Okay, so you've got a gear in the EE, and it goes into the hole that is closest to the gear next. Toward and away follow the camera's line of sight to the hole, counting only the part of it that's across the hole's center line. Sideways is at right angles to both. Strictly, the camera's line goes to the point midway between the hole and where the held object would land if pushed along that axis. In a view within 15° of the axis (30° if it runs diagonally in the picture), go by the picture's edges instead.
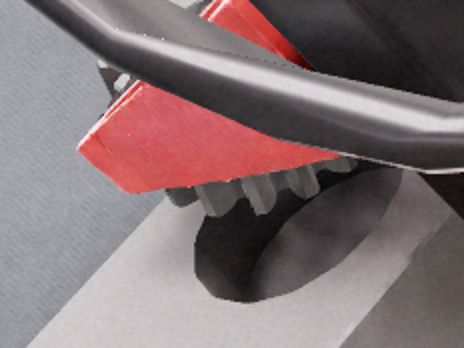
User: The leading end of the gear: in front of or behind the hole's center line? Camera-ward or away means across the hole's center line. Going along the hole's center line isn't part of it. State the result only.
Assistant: Behind
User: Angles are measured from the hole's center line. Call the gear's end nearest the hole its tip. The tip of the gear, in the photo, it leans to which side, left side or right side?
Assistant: left
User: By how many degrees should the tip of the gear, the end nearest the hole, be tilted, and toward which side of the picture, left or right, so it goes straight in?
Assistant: 14° to the right
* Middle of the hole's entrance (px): (297, 202)
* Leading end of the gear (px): (270, 136)
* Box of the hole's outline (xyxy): [194, 110, 404, 303]
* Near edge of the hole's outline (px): (345, 259)
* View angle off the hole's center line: 57 degrees
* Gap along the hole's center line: 7.1 mm
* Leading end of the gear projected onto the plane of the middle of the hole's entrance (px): (292, 162)
